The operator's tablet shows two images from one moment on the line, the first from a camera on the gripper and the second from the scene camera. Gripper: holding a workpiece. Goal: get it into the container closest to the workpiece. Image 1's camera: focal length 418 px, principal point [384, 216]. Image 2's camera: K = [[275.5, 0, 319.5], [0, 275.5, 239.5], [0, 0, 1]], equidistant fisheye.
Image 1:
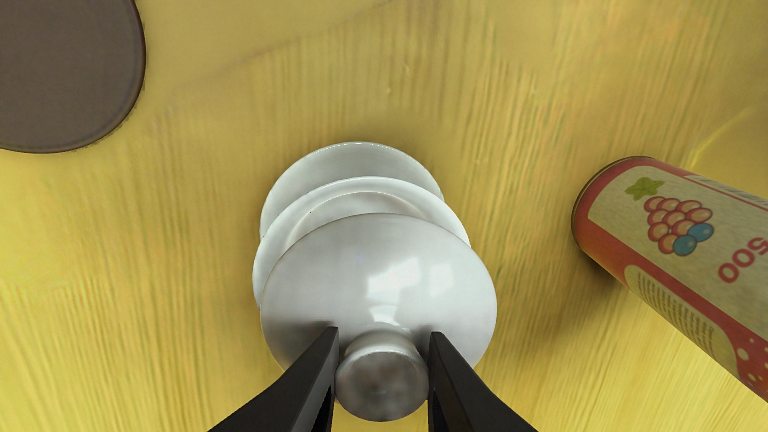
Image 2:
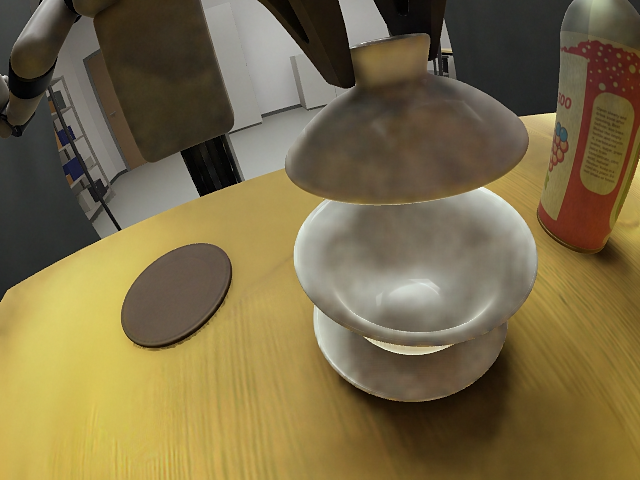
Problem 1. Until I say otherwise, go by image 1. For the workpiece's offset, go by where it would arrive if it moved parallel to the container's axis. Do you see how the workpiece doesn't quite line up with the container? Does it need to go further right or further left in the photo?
It needs to go further left.
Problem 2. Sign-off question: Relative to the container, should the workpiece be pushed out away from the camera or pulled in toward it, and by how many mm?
Out away from the camera, 7 mm
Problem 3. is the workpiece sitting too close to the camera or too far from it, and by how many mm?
too close to the camera, 7 mm
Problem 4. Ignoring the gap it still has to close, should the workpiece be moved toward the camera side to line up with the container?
No
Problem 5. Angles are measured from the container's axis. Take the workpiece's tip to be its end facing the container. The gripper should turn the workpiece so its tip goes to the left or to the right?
So the tip goes to the left.
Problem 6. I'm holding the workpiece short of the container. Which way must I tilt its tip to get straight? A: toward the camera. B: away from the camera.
A
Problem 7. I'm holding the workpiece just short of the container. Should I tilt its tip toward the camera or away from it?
Toward the camera.
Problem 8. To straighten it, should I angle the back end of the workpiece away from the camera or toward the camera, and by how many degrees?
Away from the camera, 2 degrees
